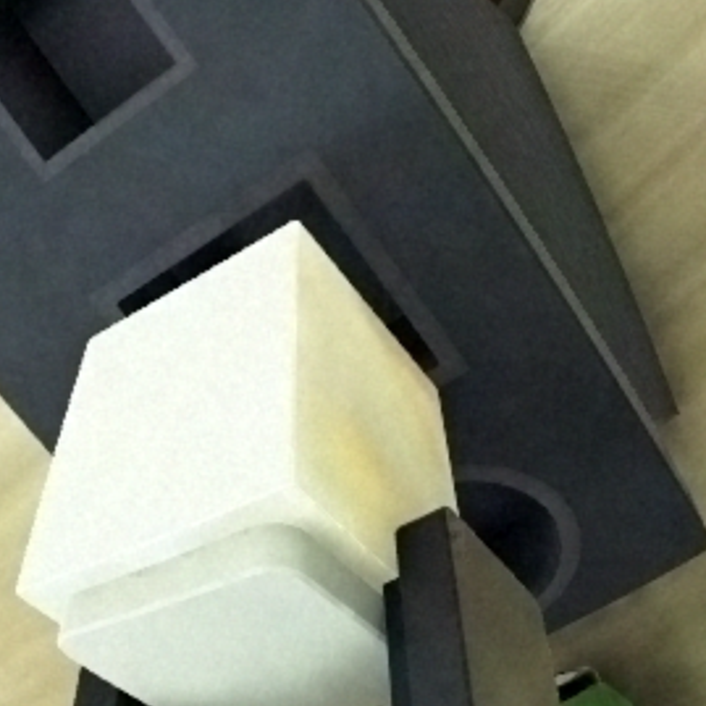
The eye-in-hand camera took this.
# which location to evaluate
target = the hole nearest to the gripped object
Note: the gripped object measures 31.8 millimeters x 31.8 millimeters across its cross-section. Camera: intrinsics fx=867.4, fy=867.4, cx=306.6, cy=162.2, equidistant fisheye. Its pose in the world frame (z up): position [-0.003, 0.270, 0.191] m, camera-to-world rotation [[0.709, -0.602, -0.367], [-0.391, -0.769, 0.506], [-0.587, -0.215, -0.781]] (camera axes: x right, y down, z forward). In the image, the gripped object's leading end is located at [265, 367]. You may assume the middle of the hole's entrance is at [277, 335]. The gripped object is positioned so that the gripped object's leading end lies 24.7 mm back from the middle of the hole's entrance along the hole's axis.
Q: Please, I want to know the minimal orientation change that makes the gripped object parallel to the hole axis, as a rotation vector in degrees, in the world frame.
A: [-12, 3, 5]
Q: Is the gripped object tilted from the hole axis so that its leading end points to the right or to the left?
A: left
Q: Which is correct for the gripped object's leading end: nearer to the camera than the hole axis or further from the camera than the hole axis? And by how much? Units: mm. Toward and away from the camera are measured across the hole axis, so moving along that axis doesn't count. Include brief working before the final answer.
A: Leading end at [265, 367], hole at [277, 335]
Gap along the axis ≈ 24.7 mm
Pushed straight in, it lands at [284, 289]
Its miss has a component of 47.2 px nearer to the camera
Scale that way ≈ 5.87 px/mm
Offset = 47.2 / 5.87 = 8.0 mm
=> nearer, 8.0 mm
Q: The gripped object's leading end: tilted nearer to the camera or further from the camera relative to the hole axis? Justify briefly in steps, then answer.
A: Leading end at [265, 367]
30 mm back along its center line: [254, 561]
If it were straight, that would be at [229, 514]
The difference has a component of 45.9 px further from the camera
At about 7.57 px/mm, that's 45.9 / 7.57 = 6.1 mm
Its back end leans asin(6.1 / 30) = 12° that way, so its leading end points nearer to the camera
=> nearer
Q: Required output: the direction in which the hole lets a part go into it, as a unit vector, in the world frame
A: [-0.15, 0.66, -0.74]
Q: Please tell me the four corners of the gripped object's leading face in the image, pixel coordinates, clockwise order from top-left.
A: [88, 338], [297, 216], [438, 389], [241, 481]
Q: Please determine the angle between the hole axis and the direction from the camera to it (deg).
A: 27°
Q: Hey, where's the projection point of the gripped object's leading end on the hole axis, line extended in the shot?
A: [258, 420]
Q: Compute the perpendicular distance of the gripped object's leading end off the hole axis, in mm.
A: 8.1 mm
